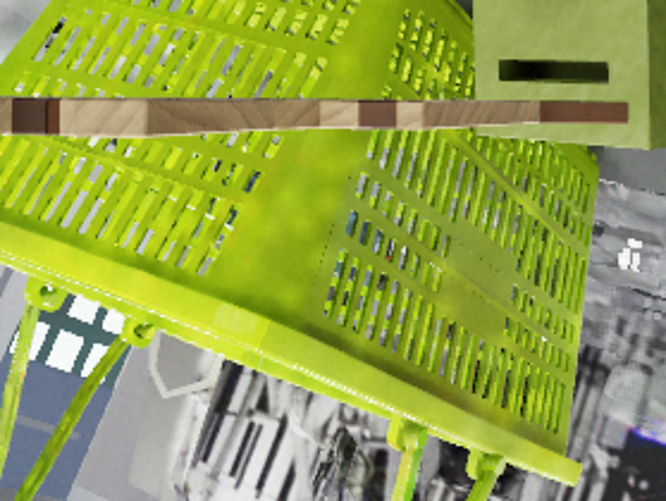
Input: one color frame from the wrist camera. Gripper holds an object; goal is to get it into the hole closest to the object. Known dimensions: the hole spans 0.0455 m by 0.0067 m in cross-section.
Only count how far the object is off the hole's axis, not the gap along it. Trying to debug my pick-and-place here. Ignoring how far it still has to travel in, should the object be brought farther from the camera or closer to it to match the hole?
Farther

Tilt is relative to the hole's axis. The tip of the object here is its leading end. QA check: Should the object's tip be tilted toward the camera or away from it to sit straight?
The tip should be tilted 16° toward the camera.

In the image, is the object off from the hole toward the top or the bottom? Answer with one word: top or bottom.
bottom

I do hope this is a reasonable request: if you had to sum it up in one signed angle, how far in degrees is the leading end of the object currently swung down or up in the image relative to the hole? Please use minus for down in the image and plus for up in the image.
-3°

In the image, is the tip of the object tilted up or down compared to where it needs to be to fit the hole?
down
